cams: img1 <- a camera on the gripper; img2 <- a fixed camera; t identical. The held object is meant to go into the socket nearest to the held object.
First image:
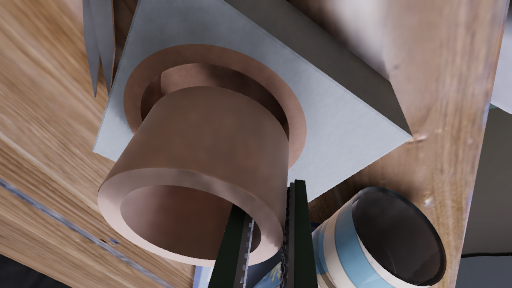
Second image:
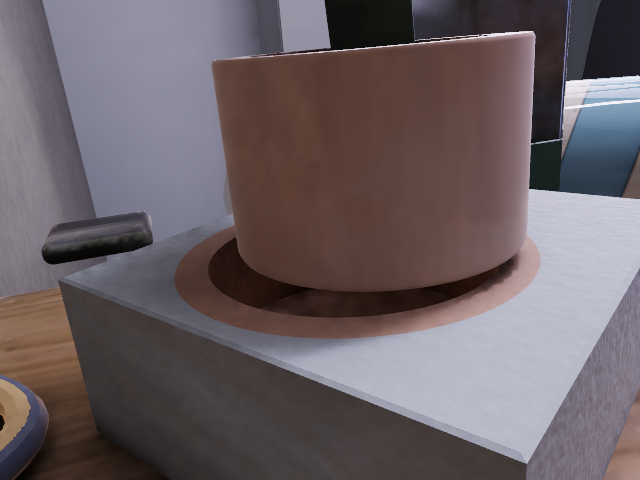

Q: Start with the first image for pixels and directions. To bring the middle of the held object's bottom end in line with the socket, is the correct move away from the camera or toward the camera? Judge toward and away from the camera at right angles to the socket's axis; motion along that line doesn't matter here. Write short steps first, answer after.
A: The first image: leading end at (217, 146), socket at (214, 131)
The second image: leading end at (378, 232), socket at (352, 249)
Let g be the gap along the axis, d the offset away from the first image's camera, and s the offset to the right in the first image
s ≈ 4.2 mm
In the first image it looks 7.4 mm out along the axis: 0.7 g + 0.71 d - 0.01 s = 7.4
In the second image it looks 4.4 mm out along the axis: 0.93 g - 0.13 d + 0.33 s = 4.4
Solving: g = 4.1 mm, d = 6.4 mm
Answer: Toward
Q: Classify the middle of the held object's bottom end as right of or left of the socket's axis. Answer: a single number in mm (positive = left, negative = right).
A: -4.2
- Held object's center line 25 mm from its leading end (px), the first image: (206, 182)
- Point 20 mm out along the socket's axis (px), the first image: (205, 158)
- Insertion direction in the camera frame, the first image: [0.13, -0.70, 0.71]
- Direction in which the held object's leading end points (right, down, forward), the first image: [0.13, -0.69, 0.71]
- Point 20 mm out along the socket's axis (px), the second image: (348, 180)
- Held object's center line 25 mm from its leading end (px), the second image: (373, 144)
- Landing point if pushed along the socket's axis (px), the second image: (378, 246)
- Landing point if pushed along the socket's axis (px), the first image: (219, 141)
